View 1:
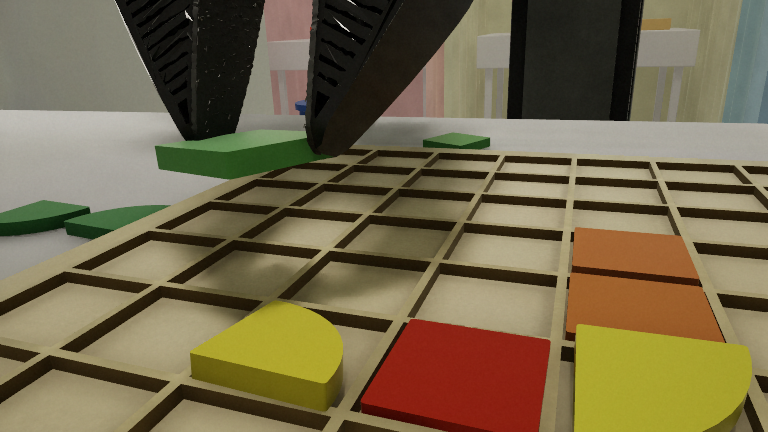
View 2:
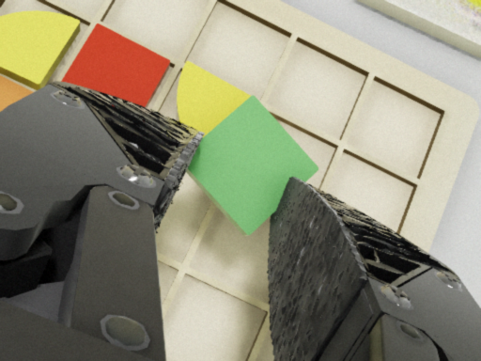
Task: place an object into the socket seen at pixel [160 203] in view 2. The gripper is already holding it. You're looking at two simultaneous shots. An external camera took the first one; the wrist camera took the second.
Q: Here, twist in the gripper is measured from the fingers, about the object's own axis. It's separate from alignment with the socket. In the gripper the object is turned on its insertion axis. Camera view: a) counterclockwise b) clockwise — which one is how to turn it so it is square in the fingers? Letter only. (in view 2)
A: a
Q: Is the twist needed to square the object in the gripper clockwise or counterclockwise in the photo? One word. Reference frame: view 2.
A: counterclockwise
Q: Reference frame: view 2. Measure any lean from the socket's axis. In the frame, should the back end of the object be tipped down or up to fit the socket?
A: up
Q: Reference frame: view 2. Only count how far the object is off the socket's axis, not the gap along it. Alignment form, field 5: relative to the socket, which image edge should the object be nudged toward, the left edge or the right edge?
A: Left edge
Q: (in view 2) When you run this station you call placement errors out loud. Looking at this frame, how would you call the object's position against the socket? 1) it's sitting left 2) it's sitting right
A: 2
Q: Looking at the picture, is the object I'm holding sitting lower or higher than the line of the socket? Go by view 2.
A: higher
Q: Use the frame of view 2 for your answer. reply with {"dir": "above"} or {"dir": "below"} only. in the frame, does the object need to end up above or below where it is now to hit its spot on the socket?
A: {"dir": "below"}
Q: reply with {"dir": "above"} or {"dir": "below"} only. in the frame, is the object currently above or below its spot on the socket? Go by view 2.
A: {"dir": "above"}
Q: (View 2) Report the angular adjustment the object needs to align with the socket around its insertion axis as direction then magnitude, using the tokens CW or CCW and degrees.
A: CCW 22
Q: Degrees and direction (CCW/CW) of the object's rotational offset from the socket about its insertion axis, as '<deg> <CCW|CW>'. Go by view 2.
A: 22 CW
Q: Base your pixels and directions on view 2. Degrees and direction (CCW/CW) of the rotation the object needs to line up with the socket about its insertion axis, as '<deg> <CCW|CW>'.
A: 22 CCW
